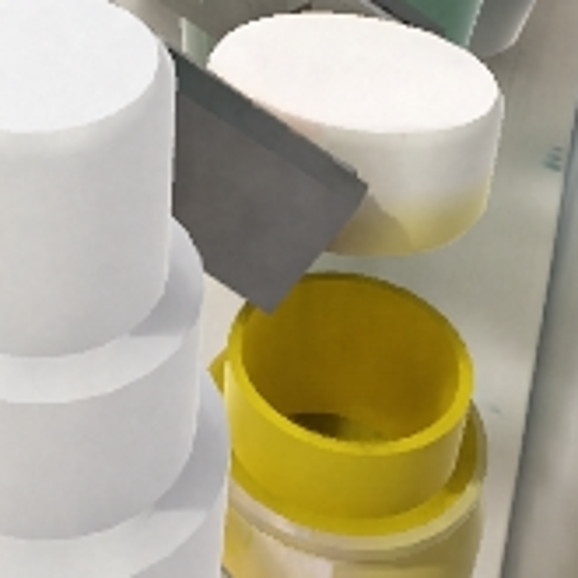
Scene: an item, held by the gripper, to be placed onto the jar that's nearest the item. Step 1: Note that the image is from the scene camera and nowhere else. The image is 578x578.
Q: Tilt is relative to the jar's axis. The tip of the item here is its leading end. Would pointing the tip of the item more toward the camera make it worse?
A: Yes
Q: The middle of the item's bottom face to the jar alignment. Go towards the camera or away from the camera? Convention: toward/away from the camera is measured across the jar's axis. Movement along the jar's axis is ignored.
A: Towards
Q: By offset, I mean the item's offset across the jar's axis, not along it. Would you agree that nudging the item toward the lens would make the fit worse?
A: No
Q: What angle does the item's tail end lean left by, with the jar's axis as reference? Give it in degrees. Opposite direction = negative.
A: -1
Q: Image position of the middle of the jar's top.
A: [348, 355]
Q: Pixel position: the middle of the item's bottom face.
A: [336, 180]
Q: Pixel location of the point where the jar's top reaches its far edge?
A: [359, 273]
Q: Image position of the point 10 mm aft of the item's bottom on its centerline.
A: [349, 100]
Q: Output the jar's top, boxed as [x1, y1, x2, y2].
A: [227, 271, 474, 454]
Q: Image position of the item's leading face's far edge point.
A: [346, 117]
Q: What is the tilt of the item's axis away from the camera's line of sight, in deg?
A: 61
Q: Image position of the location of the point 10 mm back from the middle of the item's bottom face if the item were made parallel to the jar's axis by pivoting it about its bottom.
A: [346, 107]
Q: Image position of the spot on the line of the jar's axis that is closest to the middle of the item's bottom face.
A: [362, 265]
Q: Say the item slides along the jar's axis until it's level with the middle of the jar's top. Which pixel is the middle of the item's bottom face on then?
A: [325, 267]
